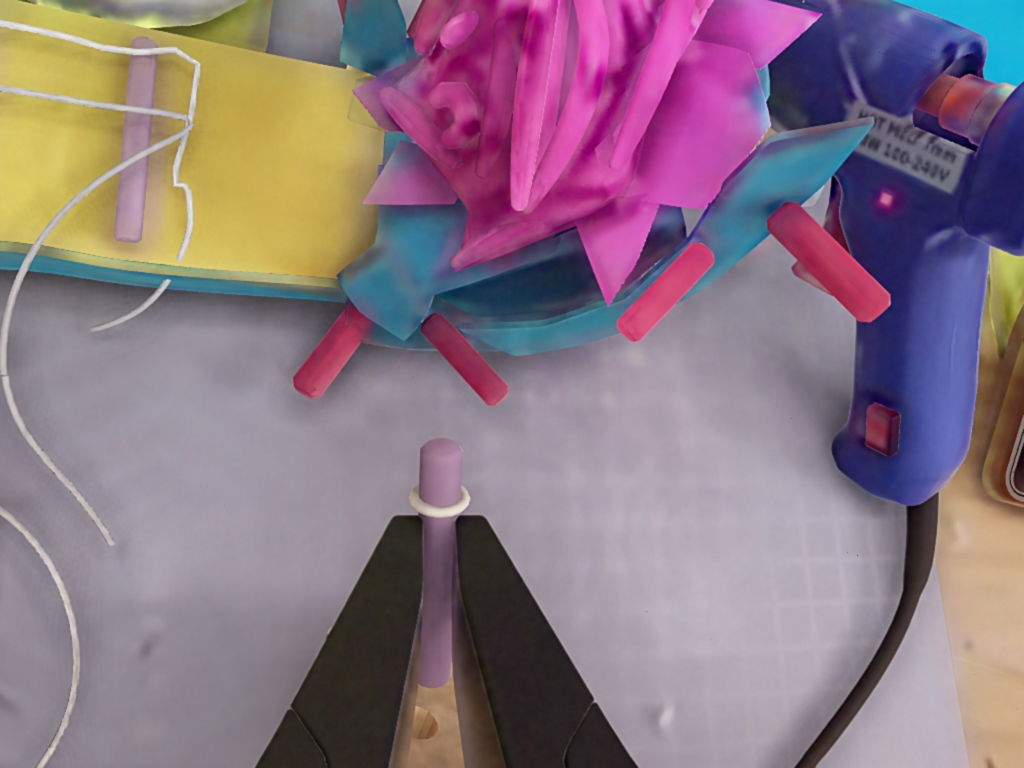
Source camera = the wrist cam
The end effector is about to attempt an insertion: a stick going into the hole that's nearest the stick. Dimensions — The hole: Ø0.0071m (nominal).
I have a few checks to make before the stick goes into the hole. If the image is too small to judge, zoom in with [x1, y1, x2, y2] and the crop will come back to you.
[290, 458, 600, 768]
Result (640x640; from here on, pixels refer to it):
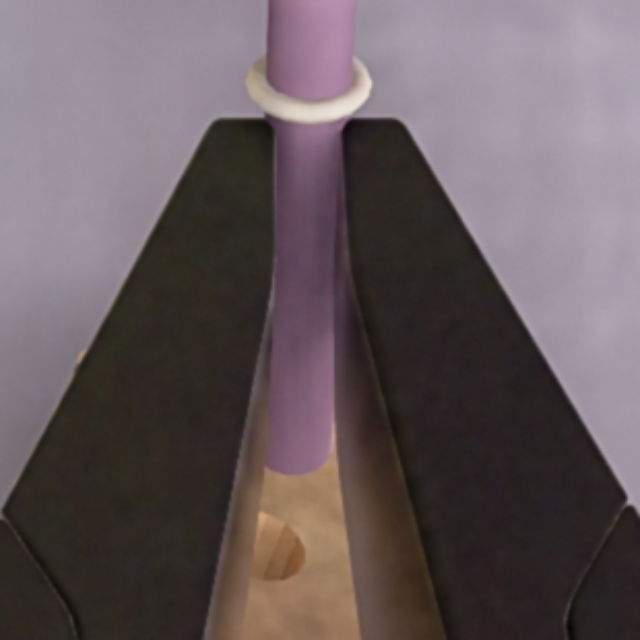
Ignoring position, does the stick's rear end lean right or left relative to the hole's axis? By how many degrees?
left, 14 degrees
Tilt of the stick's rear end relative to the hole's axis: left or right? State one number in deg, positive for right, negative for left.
-14
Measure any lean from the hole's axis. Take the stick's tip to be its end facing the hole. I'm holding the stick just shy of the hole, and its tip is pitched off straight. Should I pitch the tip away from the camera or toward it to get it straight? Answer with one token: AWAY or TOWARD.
TOWARD
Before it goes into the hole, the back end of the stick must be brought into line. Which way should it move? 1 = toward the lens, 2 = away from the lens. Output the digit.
2
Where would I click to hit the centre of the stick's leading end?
[293, 454]
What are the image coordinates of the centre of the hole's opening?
[258, 544]
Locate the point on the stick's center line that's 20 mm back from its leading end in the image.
[302, 232]
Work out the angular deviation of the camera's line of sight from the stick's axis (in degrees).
45 degrees
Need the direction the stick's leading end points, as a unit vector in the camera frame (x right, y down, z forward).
[-0.07, 0.89, 0.44]
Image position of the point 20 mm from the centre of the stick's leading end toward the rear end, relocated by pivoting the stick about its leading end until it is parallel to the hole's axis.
[385, 220]
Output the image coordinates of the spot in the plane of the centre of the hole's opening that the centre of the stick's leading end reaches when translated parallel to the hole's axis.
[256, 546]
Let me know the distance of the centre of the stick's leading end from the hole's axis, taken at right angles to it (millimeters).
0.3 mm
